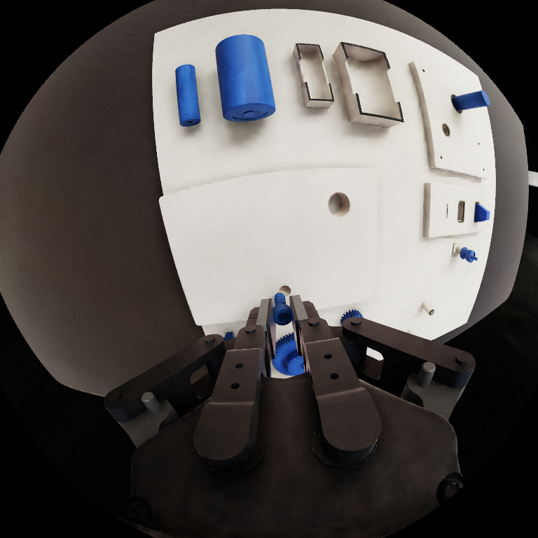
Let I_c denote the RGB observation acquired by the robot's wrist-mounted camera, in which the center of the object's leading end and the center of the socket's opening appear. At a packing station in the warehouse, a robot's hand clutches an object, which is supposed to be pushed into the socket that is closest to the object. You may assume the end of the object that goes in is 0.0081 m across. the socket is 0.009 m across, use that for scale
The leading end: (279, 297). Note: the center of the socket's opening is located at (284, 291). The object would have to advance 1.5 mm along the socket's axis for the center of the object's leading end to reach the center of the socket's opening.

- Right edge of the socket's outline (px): (290, 289)
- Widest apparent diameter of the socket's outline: 12 px
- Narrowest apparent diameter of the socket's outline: 10 px
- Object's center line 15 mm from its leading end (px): (281, 307)
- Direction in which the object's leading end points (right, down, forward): [-0.03, -0.33, 0.94]
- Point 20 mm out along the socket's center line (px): (288, 306)
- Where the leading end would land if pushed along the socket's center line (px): (279, 296)
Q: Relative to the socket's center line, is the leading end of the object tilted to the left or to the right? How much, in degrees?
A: Right, 0.7°
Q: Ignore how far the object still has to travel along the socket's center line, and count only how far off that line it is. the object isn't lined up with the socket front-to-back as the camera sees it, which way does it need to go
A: forward, toward the camera
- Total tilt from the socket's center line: 3.8°
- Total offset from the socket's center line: 5.7 mm
